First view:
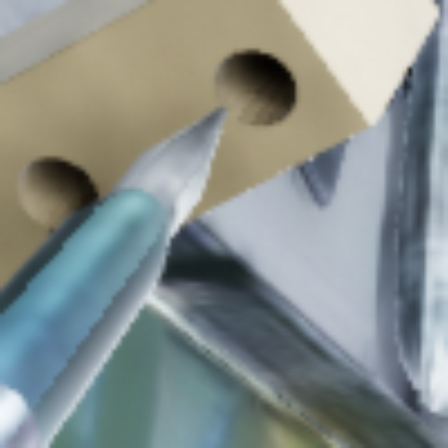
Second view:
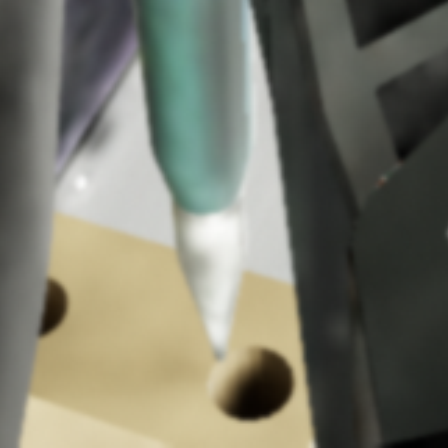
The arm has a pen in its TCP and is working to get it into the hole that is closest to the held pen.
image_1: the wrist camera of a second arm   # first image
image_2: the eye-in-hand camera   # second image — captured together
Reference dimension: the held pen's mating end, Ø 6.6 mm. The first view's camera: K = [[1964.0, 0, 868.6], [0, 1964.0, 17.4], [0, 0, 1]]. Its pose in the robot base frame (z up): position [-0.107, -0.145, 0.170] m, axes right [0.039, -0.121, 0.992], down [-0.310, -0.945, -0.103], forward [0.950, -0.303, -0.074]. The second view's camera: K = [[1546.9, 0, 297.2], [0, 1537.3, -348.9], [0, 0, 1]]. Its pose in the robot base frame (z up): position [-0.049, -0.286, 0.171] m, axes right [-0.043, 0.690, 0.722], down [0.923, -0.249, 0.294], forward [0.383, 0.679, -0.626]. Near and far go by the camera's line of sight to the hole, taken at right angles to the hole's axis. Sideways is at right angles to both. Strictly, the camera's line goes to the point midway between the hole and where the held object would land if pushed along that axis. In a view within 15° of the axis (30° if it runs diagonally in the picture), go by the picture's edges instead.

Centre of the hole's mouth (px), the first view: (255, 88)
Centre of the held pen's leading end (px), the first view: (222, 110)
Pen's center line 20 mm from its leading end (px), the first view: (145, 207)
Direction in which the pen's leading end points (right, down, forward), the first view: [0.05, -0.40, 0.92]
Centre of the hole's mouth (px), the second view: (251, 382)
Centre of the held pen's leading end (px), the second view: (220, 357)
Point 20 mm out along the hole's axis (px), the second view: (244, 235)
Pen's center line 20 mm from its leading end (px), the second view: (208, 207)
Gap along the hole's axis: 2.0 mm
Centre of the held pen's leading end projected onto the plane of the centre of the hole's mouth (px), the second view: (221, 371)
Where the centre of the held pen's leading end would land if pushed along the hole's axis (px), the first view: (228, 102)
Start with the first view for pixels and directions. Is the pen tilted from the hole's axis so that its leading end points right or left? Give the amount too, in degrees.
1° right
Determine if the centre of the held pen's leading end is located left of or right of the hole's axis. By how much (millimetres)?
1.3 mm left
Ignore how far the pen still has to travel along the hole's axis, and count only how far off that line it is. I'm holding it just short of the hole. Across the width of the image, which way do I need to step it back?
To the right.
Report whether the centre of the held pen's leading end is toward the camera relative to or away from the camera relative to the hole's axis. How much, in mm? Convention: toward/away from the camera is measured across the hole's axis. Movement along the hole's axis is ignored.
3.0 mm away
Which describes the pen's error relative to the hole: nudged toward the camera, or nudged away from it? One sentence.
It's nudged away from the camera.
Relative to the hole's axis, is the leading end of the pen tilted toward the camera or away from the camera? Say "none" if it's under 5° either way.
none
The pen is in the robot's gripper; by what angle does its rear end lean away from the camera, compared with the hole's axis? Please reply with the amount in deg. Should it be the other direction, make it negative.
1
